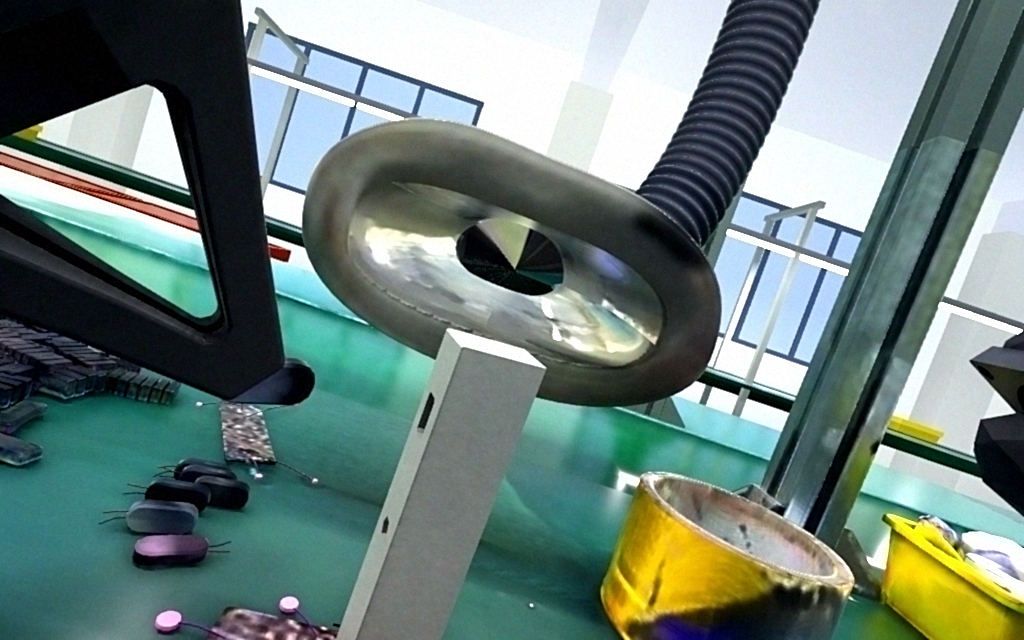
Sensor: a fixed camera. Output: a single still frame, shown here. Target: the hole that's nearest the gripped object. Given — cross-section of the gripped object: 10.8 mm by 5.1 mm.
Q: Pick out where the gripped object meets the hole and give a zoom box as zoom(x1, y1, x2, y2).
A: zoom(220, 250, 520, 550)
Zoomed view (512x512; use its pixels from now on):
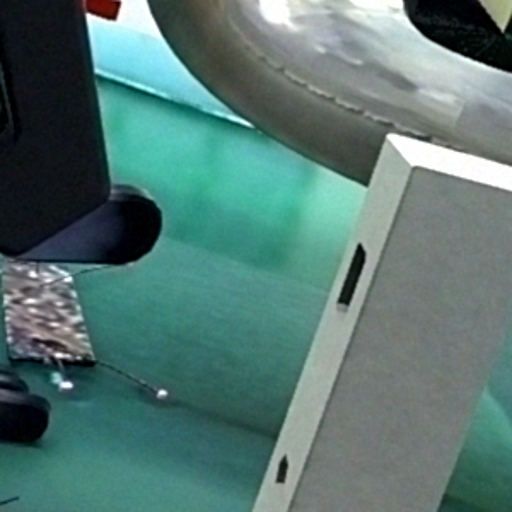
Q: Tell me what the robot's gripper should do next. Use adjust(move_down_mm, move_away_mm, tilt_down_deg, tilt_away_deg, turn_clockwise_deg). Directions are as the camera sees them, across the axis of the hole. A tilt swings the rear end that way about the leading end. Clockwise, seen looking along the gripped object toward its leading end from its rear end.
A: adjust(2.2, -2.5, -8, 14, 0)
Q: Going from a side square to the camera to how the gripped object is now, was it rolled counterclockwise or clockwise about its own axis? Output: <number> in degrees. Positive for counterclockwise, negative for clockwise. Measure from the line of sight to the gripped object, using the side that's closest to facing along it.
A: -23
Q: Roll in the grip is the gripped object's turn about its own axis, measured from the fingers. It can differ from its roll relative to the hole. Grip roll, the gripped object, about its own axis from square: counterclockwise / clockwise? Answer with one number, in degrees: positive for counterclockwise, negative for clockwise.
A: 1
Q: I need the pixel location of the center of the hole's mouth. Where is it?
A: (350, 282)
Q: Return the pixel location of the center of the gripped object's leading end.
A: (157, 227)
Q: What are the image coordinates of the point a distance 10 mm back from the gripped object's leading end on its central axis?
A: (84, 222)
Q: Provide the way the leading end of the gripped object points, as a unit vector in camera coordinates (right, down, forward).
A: [0.75, 0.14, 0.64]
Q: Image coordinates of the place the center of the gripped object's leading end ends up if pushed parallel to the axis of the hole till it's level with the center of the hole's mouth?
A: (349, 267)
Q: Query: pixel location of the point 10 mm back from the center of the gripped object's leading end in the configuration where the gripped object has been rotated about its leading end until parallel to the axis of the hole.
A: (83, 211)
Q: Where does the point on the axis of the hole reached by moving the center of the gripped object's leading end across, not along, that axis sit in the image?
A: (154, 242)
